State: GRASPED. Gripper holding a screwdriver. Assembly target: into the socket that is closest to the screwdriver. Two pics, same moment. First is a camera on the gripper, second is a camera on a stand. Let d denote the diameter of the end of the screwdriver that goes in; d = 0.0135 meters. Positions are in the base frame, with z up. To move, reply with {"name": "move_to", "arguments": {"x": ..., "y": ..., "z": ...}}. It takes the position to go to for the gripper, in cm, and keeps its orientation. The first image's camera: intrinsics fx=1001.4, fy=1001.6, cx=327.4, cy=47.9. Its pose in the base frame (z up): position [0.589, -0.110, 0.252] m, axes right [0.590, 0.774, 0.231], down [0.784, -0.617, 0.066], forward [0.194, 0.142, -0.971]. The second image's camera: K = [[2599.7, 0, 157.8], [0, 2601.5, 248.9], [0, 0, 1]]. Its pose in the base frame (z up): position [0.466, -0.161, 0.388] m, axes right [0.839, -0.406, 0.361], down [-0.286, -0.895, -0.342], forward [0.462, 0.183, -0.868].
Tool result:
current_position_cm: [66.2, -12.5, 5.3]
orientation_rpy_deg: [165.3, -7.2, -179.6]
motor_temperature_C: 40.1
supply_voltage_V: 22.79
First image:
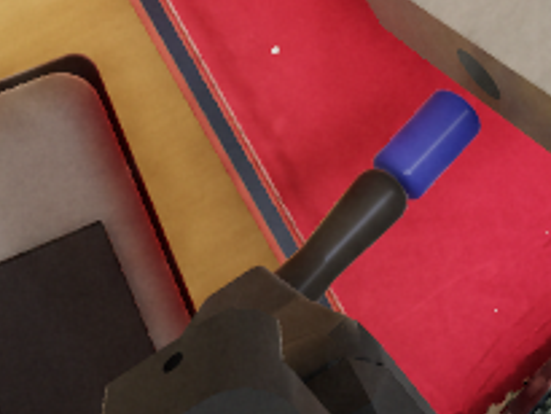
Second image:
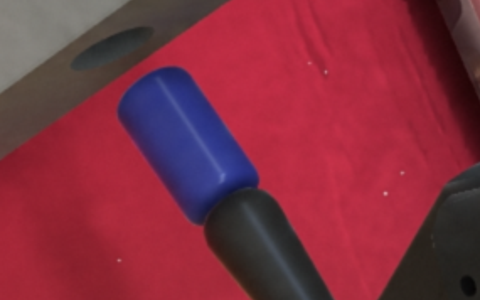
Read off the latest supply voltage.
22.79 V
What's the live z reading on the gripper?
5.3 cm
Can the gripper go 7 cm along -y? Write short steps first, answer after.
Now at [66.2, -12.5, 5.3]
Move by [0.0, -7.0, 0.0]
x: 66.2 + 0.0 = 66.2
y: -12.5 - 7.0 = -19.5
z: 5.3 + 0.0 = 5.3
Final answer: {"name": "move_to", "arguments": {"x": 66.2, "y": -19.5, "z": 5.3}}
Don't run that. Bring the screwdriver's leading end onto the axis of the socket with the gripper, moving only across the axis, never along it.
{"name": "move_to", "arguments": {"x": 65.8, "y": -12.5, "z": 5.5}}
